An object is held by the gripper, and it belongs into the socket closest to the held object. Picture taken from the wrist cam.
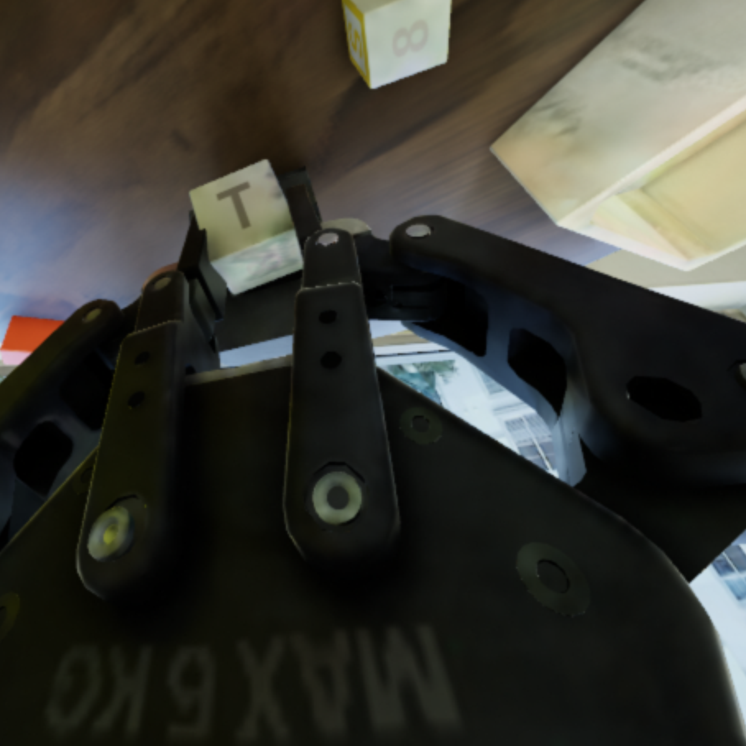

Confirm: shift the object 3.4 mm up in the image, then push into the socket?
No. Tilt the object's tail end 5° left, pivoting on its leading end. Twist it 8° clockwise, as seen from its tail end. Then make that move, and push it straight in.
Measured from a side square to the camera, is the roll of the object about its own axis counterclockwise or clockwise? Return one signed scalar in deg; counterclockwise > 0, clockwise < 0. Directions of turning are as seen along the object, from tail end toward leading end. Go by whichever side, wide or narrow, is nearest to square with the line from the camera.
-4
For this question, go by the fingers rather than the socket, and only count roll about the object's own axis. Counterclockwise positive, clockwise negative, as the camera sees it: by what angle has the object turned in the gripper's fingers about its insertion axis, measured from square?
9°
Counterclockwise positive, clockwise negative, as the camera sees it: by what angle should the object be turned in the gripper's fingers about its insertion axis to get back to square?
-9°
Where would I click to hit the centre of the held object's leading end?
(258, 249)
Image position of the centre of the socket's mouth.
(264, 247)
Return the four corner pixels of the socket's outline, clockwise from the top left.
(220, 224), (296, 199), (316, 274), (231, 298)
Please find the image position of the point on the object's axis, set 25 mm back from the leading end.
(242, 215)
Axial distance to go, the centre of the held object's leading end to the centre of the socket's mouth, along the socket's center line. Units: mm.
5.9 mm
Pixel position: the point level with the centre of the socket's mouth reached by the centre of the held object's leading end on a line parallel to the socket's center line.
(262, 255)
